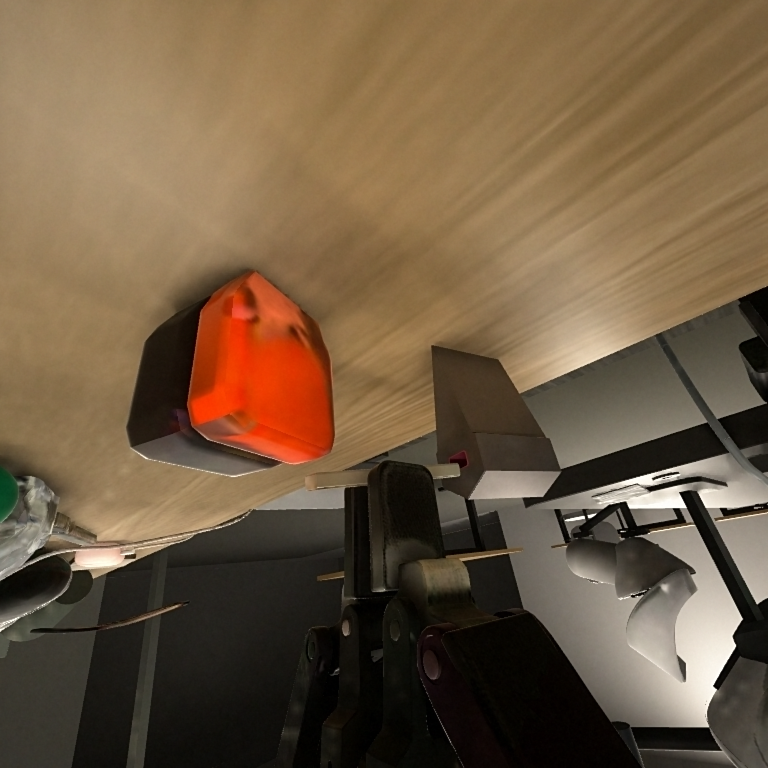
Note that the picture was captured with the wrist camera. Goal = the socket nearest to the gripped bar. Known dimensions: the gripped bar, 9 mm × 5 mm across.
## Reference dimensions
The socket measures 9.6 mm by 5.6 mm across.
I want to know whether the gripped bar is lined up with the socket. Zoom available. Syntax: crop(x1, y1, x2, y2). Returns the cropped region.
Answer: crop(400, 420, 500, 520)
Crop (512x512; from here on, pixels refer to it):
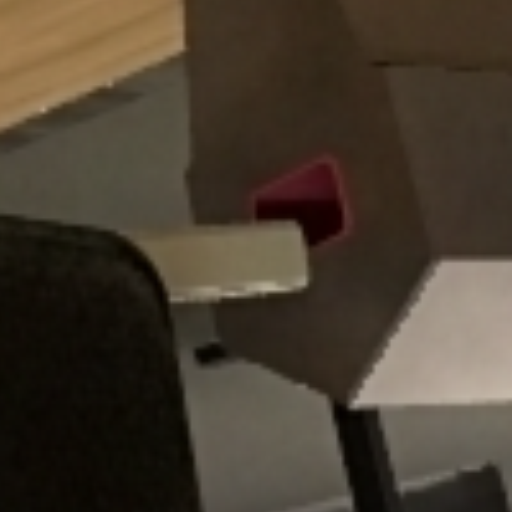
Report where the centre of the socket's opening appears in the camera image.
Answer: (298,213)
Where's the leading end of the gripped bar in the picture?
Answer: (266,258)
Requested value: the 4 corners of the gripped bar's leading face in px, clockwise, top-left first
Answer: (221,232), (303,218), (314,286), (230,297)
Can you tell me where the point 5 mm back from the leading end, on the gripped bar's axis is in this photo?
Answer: (218,262)
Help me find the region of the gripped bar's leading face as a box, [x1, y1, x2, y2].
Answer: [221, 218, 314, 297]
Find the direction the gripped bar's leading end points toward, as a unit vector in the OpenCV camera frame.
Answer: [0.82, 0.07, 0.56]
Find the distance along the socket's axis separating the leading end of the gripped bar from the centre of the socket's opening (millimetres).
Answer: 3 mm
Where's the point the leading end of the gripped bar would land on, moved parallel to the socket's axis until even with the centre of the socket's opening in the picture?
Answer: (299,259)
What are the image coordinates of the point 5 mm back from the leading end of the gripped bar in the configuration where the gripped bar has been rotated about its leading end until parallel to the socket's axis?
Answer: (215,258)
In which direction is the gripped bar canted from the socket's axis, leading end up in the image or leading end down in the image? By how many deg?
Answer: Up, 3.7°
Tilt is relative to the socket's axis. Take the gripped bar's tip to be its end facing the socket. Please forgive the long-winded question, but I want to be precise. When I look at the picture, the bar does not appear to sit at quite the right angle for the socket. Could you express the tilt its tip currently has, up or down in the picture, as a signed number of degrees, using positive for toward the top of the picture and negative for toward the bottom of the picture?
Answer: +3.7°
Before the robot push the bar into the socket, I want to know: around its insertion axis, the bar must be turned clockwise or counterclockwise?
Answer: Counterclockwise
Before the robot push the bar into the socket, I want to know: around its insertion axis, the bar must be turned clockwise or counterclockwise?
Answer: Counterclockwise
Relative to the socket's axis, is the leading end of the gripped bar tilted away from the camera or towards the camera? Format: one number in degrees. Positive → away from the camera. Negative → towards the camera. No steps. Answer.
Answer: 3.9
